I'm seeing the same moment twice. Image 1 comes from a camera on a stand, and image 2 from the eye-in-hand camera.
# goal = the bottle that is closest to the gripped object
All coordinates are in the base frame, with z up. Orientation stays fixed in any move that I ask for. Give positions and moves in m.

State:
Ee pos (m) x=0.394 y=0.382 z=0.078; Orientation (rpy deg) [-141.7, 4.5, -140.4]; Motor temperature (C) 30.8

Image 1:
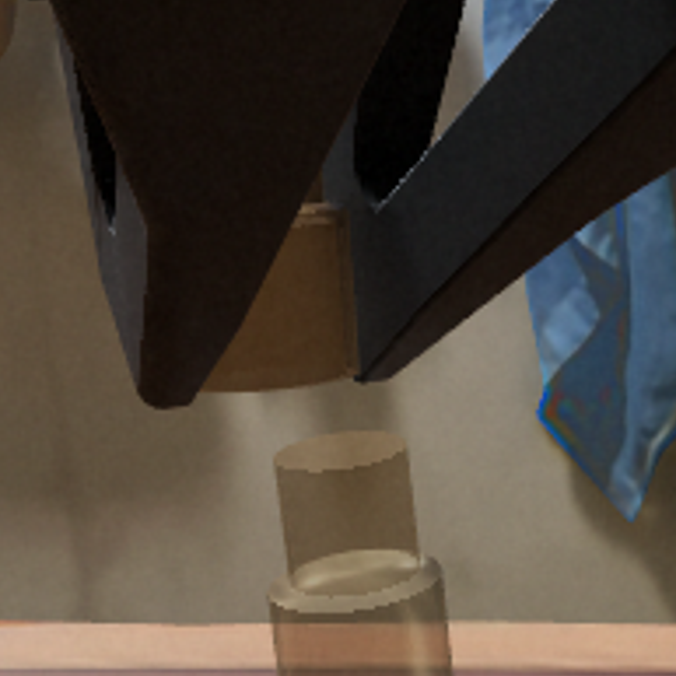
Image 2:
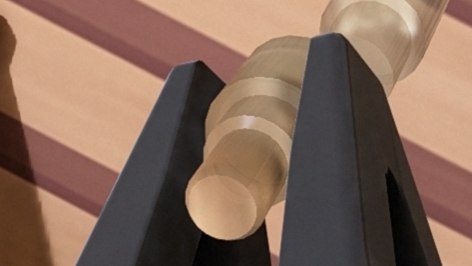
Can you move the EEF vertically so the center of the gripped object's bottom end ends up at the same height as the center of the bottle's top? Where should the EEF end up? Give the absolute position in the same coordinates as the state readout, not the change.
x=0.394 y=0.382 z=0.072
